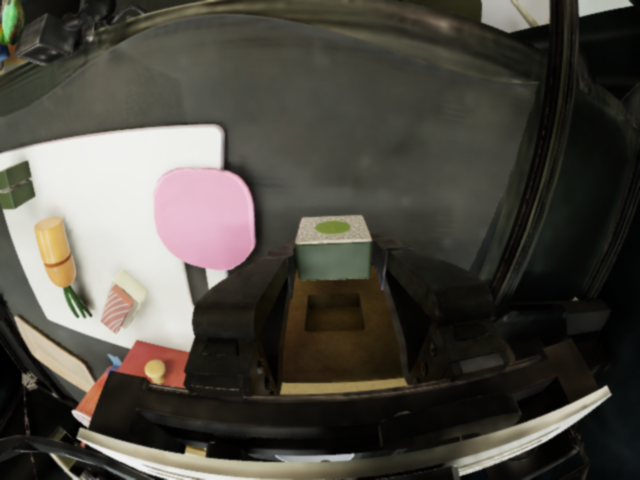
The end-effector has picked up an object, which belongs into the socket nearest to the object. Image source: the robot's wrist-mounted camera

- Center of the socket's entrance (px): (334, 311)
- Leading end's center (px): (333, 261)
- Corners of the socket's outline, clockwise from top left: (307, 294), (359, 292), (365, 329), (304, 331)
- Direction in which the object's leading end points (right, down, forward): [0.05, 0.88, 0.47]
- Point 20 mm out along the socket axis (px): (333, 288)
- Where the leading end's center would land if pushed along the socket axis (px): (335, 320)
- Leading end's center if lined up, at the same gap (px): (331, 253)
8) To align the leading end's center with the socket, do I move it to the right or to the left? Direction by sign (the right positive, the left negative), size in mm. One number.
-1.0
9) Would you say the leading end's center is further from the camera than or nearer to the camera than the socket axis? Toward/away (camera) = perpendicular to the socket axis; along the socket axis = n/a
Nearer
